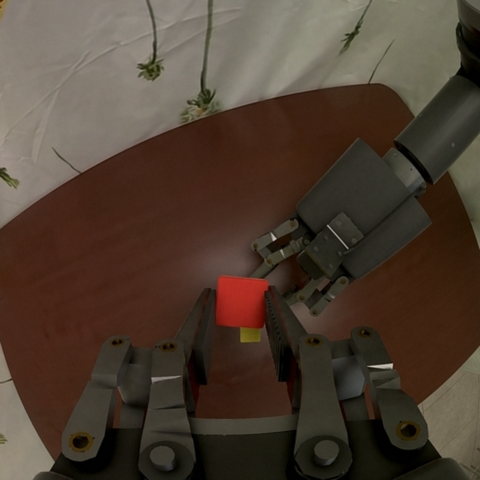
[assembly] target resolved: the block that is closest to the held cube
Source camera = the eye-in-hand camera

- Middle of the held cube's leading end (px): (241, 300)
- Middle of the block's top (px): (249, 322)
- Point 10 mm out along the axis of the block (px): (250, 324)
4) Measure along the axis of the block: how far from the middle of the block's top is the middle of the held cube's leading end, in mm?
Unclear from nearly end-on: roughly 0 to 10 mm. A look from the side would settle it.
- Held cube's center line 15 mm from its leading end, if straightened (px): (240, 301)
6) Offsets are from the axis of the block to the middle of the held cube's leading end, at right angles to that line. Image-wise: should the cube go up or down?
Down
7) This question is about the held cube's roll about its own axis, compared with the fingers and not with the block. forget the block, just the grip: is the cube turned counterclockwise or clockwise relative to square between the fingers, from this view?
clockwise
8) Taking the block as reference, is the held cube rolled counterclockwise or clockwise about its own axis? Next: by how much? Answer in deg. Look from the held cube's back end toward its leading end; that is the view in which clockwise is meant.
Clockwise, 7°
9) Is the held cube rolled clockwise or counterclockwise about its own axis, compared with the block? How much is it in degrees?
Clockwise, 7°
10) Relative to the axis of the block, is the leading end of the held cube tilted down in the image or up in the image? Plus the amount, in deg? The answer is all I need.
Up, 3°
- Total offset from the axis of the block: 16.0 mm
